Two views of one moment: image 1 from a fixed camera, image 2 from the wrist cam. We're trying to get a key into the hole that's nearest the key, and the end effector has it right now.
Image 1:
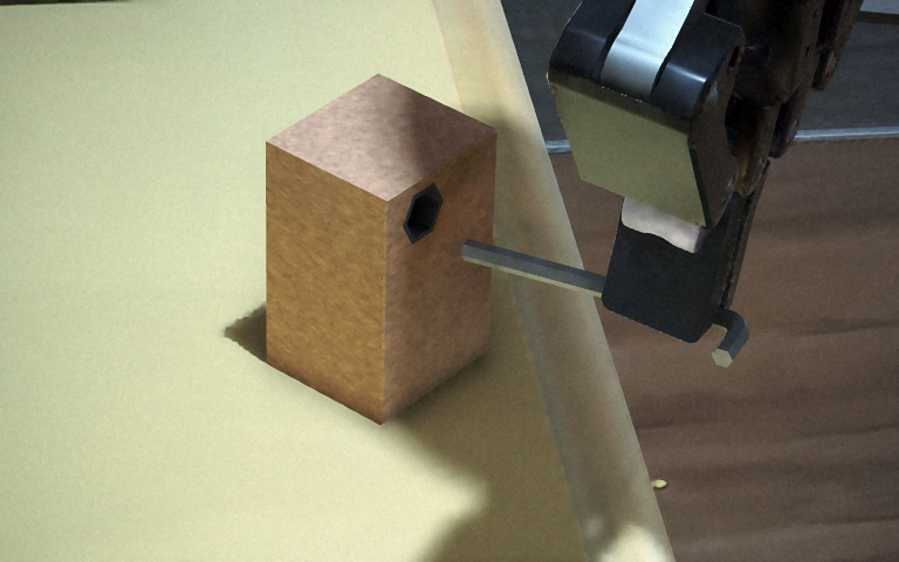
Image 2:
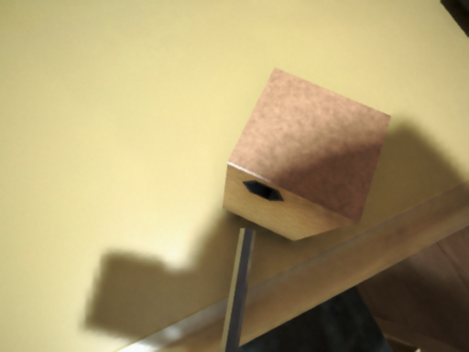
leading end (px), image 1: (465, 249)
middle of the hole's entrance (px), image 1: (423, 213)
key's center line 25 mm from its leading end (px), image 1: (579, 280)
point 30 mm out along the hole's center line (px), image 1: (539, 271)
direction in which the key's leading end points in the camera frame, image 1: [-0.90, -0.25, 0.35]
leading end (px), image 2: (248, 229)
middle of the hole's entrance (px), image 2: (263, 191)
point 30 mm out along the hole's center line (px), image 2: (215, 300)
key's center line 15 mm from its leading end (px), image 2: (238, 287)
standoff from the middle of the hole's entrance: 11 mm
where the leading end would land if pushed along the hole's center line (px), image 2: (262, 195)
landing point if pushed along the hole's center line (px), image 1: (425, 229)
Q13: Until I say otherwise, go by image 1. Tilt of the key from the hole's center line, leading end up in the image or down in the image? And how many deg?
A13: 10 degrees down
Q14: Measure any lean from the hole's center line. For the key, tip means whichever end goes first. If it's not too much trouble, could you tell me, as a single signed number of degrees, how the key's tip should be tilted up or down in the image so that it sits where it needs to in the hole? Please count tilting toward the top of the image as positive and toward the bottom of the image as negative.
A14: +10°
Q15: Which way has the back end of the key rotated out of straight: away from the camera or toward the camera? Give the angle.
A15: Away from the camera, 10°
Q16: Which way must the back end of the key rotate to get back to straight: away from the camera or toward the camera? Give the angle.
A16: Toward the camera, 10°
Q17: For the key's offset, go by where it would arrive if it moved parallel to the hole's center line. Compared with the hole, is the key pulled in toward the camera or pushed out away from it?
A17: Pushed out
